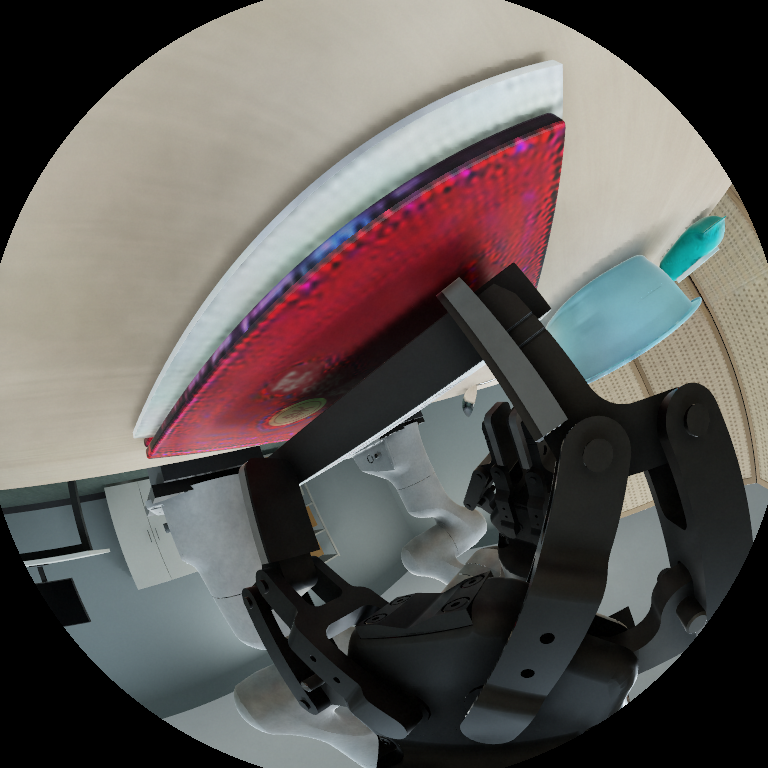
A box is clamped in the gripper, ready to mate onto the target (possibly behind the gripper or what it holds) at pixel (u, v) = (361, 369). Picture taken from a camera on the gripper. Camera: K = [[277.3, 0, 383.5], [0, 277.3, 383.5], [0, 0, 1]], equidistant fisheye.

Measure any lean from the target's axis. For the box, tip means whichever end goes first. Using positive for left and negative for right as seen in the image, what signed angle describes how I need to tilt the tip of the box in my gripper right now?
-8°

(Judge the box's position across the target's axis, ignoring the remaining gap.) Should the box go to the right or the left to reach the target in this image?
The left

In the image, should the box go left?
Yes

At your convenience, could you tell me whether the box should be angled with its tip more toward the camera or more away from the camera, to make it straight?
Away
